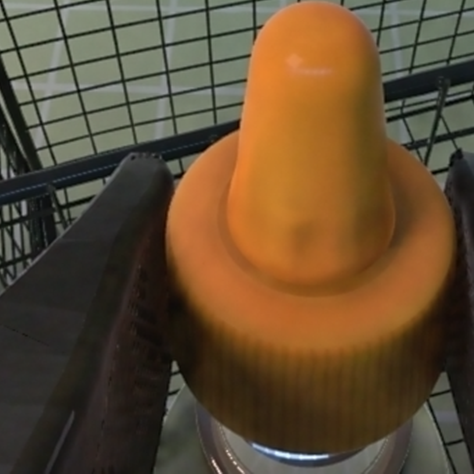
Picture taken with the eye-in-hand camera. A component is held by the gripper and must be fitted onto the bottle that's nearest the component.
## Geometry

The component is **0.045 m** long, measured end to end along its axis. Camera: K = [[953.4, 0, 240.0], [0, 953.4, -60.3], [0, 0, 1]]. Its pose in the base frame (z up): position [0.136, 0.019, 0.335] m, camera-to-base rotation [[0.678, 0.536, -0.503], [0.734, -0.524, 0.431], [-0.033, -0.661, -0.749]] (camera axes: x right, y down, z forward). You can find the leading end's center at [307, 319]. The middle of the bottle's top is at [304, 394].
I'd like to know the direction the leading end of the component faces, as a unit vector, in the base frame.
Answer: [0.16, -0.16, -0.97]

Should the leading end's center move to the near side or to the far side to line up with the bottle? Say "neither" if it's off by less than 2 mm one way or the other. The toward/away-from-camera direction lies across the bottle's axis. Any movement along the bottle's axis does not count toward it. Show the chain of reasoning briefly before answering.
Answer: Leading end at [307, 319], bottle at [304, 394]
Gap along the axis ≈ 37.7 mm
Pushed straight on, it lands at [301, 414]
Its miss has a component of 20.2 px to the near side
Scale that way ≈ 7.39 px/mm
Offset = 20.2 / 7.39 = 2.7 mm
Final answer: far side

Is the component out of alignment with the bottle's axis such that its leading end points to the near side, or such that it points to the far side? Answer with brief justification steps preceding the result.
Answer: If it were straight, the component would be seen about 20° from end-on
It's seen about 33° from end-on
Its rear end leans 33 - 20 = 13° to the far side, so its leading end points to the near side
Final answer: near side

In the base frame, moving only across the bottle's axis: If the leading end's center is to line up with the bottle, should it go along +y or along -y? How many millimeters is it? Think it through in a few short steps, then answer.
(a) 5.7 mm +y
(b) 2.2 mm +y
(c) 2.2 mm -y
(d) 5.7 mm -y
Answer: Move right ≈ 0.2 mm, along [0.75, 0.66, 0.00]
Move to the far side ≈ 2.7 mm, along [-0.66, 0.75, 0.00]
y: 0.2 × 0.66 + 2.7 × 0.75 = 2.2 mm
Final answer: b

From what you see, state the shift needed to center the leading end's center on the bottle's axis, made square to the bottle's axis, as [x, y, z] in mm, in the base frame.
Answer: [-1.7, 2.2, 0.0]

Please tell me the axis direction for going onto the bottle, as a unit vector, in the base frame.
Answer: [0.00, 0.00, -1.00]

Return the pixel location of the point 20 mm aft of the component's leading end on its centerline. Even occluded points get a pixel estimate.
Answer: [310, 204]

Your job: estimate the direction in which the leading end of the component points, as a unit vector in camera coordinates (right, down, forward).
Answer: [0.02, 0.82, 0.58]

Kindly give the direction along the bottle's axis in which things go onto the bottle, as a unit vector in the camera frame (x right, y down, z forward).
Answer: [0.03, 0.66, 0.75]

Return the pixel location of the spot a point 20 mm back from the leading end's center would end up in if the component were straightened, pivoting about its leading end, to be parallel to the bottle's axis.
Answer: [311, 245]
